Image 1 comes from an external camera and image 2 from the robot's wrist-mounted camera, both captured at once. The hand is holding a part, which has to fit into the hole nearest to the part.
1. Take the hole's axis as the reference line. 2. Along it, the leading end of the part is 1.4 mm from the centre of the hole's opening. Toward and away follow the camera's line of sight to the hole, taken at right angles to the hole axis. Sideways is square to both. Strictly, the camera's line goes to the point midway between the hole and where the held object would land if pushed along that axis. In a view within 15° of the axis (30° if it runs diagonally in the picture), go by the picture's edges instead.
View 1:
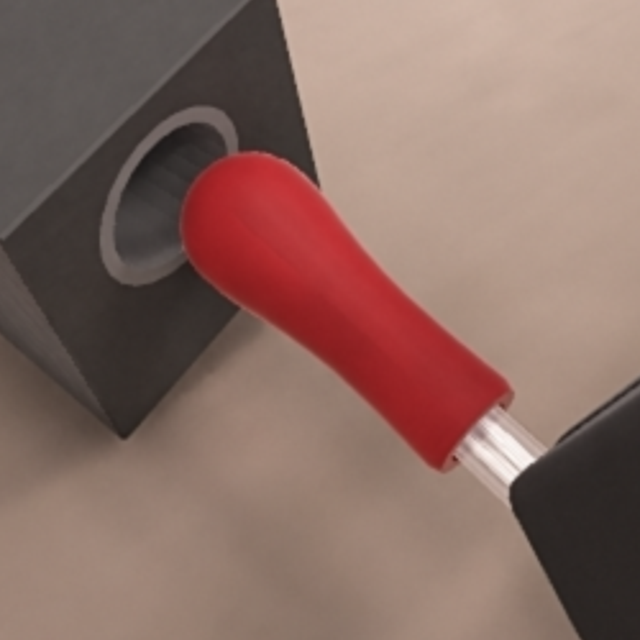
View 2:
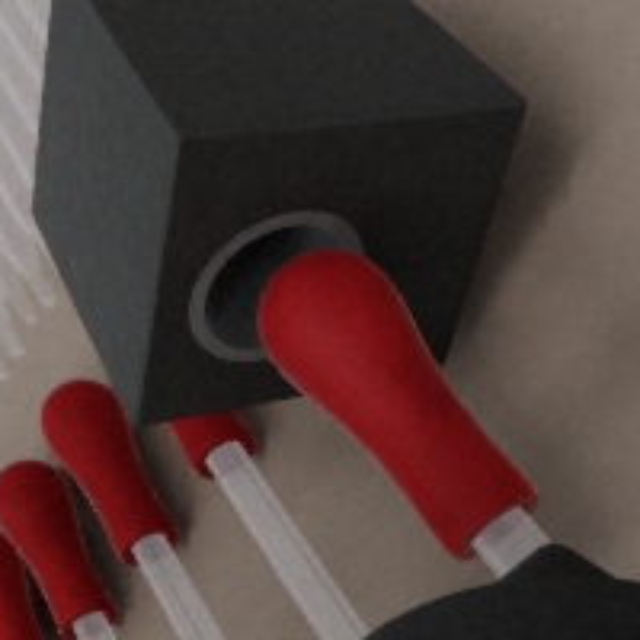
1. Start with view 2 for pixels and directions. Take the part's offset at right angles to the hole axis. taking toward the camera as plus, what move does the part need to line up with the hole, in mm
-3 mm
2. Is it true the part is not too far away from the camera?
Yes
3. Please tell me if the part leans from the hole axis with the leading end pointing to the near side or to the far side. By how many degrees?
near side, 11°
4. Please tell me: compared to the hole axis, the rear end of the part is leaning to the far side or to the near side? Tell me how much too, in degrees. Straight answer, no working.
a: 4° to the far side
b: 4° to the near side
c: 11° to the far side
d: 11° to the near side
c
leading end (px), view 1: (205, 181)
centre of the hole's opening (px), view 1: (173, 197)
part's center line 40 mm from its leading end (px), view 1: (500, 452)
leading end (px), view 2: (292, 270)
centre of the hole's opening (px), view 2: (278, 289)
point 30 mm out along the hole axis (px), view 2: (412, 474)
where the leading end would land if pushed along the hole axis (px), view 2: (286, 263)
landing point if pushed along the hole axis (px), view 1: (195, 175)
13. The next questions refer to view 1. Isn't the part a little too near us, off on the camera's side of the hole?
No
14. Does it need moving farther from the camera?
No.
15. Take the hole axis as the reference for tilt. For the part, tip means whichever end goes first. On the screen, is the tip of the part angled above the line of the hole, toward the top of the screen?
Yes
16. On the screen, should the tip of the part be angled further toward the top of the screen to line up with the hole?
No
